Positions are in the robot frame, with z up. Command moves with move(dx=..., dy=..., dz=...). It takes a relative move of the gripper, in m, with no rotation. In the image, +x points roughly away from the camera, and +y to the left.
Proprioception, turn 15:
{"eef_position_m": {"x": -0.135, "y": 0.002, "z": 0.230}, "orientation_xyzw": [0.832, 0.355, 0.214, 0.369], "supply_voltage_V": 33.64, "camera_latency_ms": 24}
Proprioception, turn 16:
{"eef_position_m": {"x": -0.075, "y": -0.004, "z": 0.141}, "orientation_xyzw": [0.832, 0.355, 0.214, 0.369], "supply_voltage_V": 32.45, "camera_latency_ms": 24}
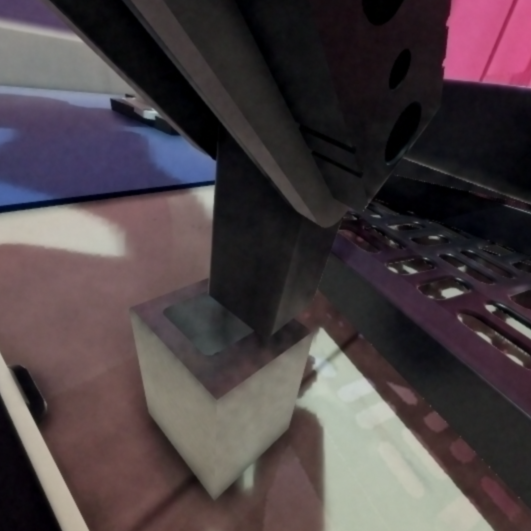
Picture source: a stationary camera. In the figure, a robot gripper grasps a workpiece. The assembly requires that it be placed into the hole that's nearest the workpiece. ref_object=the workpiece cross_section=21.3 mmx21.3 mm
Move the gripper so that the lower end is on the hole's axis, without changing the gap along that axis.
move(dx=0.000, dy=0.012, dz=0.000)
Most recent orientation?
[0.832, 0.355, 0.214, 0.369]
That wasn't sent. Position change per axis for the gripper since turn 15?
{"x": 0.060, "y": -0.006, "z": -0.089}
